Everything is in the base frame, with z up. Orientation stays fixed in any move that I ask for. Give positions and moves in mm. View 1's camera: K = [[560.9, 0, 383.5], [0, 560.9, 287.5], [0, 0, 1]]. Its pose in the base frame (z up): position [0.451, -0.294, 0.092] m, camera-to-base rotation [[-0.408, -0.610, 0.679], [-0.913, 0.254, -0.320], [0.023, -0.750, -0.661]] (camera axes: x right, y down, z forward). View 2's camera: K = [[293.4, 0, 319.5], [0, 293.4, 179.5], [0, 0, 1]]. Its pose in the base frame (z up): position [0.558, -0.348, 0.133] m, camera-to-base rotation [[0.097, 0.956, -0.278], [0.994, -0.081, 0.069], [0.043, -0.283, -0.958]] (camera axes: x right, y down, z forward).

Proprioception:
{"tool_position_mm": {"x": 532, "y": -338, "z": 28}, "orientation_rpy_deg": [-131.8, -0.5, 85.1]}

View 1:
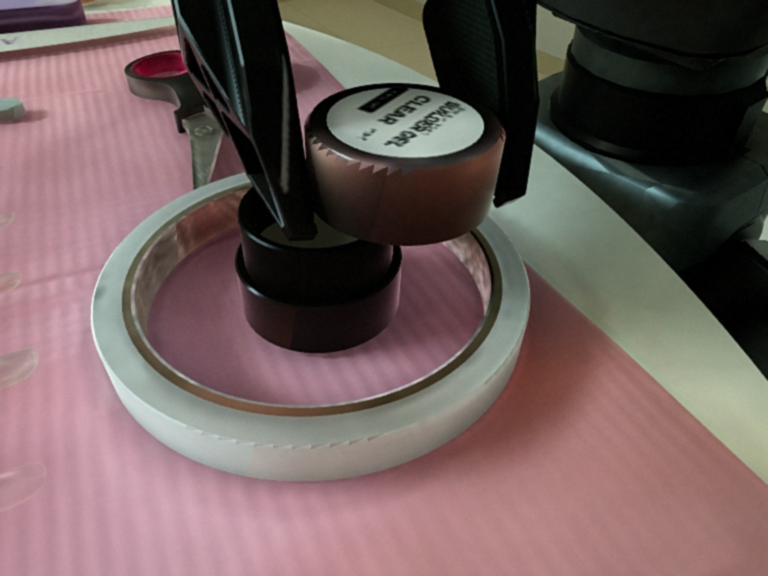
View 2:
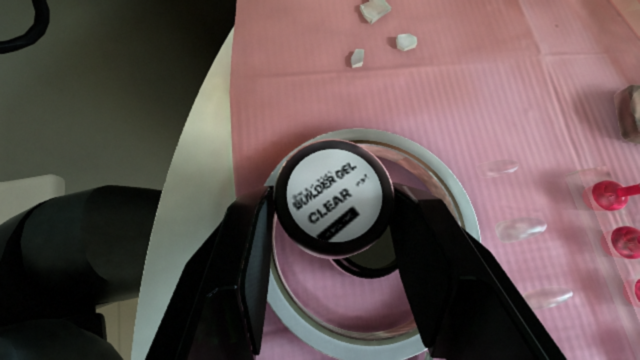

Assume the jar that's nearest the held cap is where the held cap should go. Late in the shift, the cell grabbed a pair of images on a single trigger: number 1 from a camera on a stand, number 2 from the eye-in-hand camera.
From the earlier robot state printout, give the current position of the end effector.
{"x": 532, "y": -338, "z": 28}
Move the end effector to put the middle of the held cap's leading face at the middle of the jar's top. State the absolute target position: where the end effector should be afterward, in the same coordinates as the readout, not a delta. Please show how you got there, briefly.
Now at {"x": 532, "y": -338, "z": 28}
Move by {"x": 8, "y": 15, "z": -4}
x: 532 + 8 = 540
y: -338 + 15 = -323
z: 28 - 4 = 24
Answer: {"x": 540, "y": -323, "z": 24}
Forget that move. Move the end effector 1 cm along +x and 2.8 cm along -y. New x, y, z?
{"x": 542, "y": -366, "z": 28}
